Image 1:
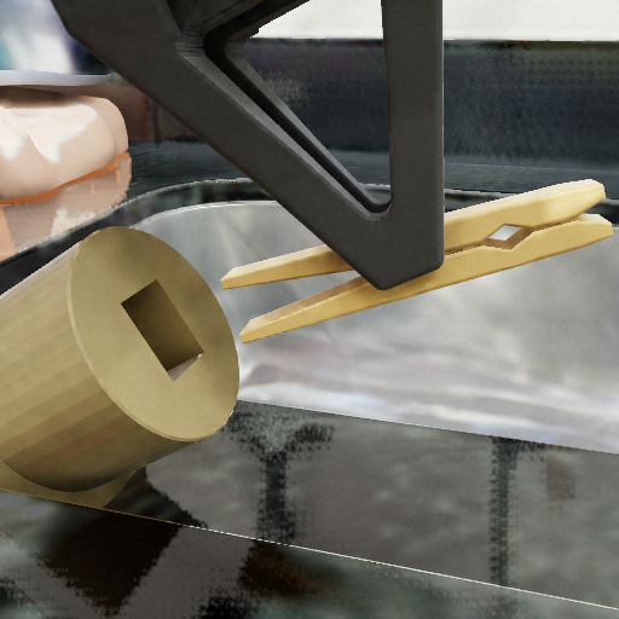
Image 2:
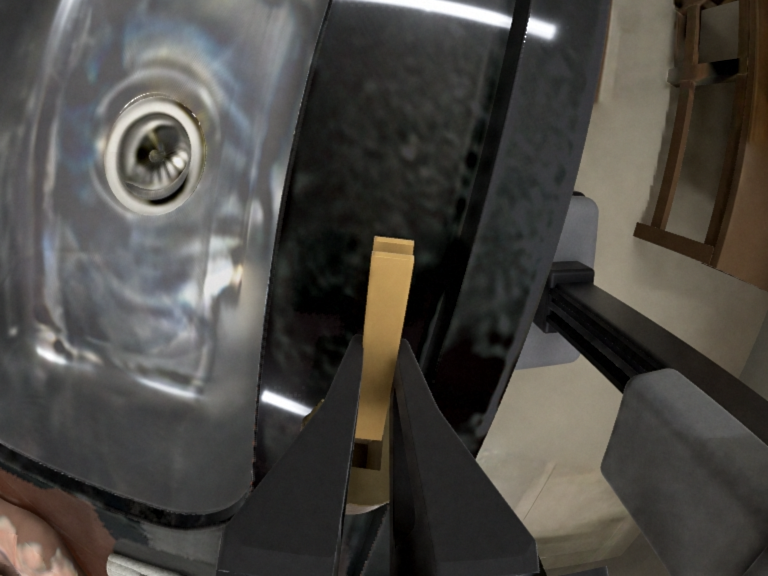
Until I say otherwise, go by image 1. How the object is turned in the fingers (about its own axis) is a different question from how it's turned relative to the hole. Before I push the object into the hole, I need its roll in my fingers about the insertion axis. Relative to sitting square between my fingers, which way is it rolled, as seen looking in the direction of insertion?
Clockwise
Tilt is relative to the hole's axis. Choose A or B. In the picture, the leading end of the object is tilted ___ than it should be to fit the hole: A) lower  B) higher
B
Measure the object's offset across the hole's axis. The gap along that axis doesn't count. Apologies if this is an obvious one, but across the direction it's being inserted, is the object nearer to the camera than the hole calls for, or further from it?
further
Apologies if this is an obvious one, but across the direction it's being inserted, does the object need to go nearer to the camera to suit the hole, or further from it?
nearer
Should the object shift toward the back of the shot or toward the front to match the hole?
Toward the front
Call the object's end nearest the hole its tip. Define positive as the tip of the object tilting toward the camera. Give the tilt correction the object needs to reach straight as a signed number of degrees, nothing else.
-11
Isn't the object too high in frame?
No
